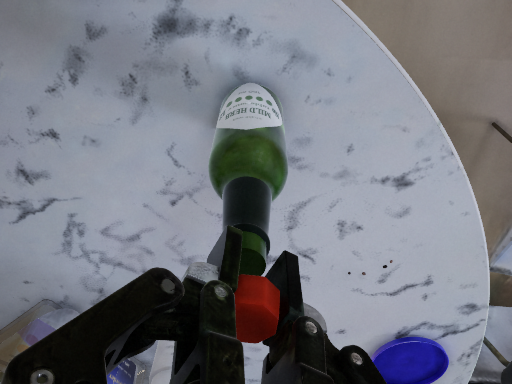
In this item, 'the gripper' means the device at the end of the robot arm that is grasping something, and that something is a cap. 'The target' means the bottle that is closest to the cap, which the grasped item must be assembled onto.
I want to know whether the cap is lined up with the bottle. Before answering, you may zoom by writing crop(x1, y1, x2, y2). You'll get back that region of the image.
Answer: crop(180, 230, 310, 360)
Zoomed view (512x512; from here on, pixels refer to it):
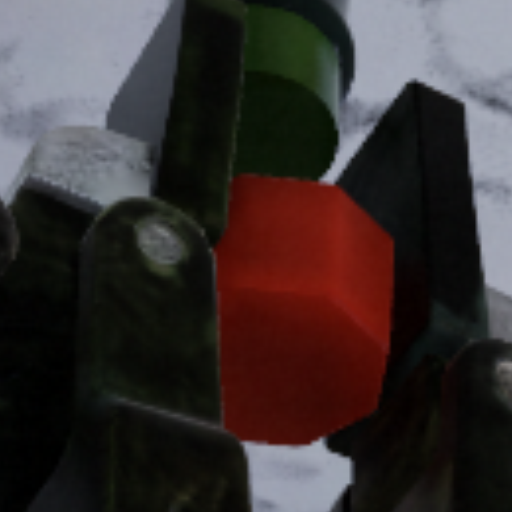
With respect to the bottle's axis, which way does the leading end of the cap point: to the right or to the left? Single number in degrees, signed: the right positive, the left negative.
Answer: 1
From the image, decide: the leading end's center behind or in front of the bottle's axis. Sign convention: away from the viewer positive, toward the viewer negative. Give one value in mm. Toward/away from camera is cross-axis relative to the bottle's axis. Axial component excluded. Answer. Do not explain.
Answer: -1.8
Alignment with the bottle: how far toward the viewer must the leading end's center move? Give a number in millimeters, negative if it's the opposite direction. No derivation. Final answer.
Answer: -1.8
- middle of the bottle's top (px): (250, 139)
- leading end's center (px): (275, 260)
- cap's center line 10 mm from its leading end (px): (271, 336)
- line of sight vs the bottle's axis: 42 degrees
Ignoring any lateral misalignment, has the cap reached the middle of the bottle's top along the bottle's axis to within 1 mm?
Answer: no
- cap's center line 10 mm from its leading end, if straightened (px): (273, 336)
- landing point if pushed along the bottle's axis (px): (279, 128)
